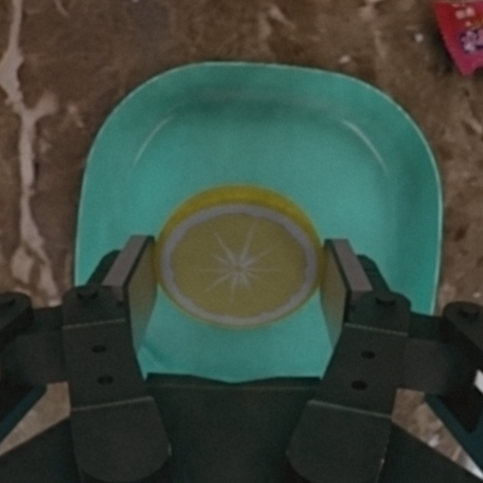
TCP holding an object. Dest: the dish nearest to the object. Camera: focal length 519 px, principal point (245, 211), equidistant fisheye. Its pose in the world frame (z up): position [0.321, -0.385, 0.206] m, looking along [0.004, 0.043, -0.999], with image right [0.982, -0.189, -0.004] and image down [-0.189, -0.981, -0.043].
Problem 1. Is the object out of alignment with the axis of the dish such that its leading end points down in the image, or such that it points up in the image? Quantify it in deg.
36° up
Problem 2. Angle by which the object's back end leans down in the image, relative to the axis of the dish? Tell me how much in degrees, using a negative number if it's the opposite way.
36
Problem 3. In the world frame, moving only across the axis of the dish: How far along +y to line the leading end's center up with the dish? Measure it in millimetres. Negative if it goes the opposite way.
-0.4
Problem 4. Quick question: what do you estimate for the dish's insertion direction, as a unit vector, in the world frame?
[0.00, 0.00, -1.00]
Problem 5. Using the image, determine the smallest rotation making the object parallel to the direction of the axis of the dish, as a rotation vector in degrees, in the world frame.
[-35, 7, 0]
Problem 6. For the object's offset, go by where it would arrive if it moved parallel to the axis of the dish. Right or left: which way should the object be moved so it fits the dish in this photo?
right
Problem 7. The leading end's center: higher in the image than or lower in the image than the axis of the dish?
Lower
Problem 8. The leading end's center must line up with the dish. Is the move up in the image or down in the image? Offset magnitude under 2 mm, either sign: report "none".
none
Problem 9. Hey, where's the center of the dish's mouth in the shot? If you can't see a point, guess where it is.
(259, 247)
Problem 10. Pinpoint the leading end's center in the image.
(239, 252)
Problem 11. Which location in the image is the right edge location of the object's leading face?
(319, 252)
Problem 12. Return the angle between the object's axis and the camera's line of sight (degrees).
38
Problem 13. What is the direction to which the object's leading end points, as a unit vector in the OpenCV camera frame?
[0.01, -0.55, 0.83]
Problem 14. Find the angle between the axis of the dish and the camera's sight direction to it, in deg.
2
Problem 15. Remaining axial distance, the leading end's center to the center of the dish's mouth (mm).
Hard to tell from nearly end-on: roughly 5 to 24 mm. A side view would help.
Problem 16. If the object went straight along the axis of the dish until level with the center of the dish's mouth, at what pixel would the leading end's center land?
(240, 250)
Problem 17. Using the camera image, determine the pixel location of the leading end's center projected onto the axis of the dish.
(261, 249)
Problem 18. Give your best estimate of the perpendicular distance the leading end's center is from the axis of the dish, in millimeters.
6.9
